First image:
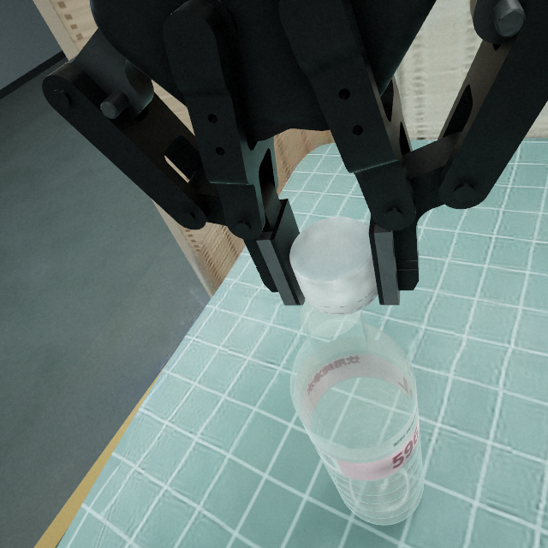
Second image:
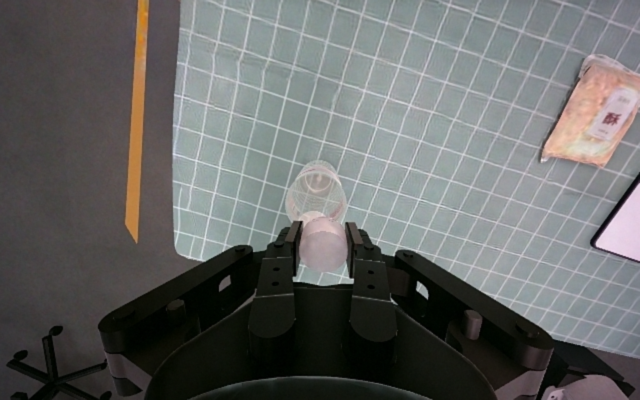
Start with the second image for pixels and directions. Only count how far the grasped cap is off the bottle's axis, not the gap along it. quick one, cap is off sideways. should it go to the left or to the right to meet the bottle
to the left

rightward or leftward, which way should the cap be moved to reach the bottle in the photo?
leftward

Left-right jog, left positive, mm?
8 mm

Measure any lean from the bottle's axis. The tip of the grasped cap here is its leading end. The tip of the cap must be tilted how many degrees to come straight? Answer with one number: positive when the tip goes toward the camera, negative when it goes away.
-4°

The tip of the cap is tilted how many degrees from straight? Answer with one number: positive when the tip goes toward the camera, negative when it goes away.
+4°
